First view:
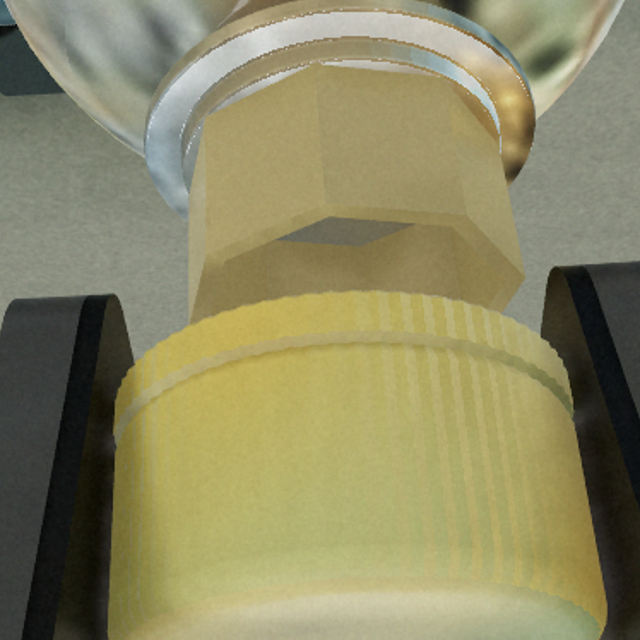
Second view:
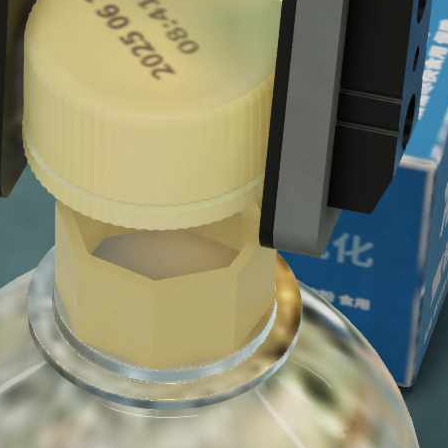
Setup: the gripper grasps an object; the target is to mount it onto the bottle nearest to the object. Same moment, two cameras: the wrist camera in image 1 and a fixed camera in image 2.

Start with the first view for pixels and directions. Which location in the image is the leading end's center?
(340, 408)

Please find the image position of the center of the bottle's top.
(354, 302)

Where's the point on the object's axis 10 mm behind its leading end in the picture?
(350, 550)

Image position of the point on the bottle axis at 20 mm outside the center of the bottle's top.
(378, 566)

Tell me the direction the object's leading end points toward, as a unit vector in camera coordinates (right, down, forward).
[-0.03, -0.81, 0.58]

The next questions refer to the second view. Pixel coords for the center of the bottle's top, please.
(166, 212)

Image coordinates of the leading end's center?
(158, 138)

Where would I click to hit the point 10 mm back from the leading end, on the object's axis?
(158, 72)

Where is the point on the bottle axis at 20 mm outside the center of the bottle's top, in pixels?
(170, 81)

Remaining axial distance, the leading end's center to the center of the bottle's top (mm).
9.5 mm

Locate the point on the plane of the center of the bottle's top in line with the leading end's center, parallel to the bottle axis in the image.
(156, 199)

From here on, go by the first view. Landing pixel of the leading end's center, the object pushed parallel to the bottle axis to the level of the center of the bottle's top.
(331, 291)

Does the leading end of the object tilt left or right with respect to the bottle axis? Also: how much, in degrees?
1° right

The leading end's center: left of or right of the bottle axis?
Left

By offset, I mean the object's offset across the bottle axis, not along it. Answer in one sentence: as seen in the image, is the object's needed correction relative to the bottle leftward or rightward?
Its needed correction is rightward.

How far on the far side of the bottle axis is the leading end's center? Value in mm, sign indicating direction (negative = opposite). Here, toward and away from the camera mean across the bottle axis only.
-1.8

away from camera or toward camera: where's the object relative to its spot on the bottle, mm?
toward camera, 1.8 mm

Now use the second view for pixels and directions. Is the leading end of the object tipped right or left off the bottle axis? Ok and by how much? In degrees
1° right
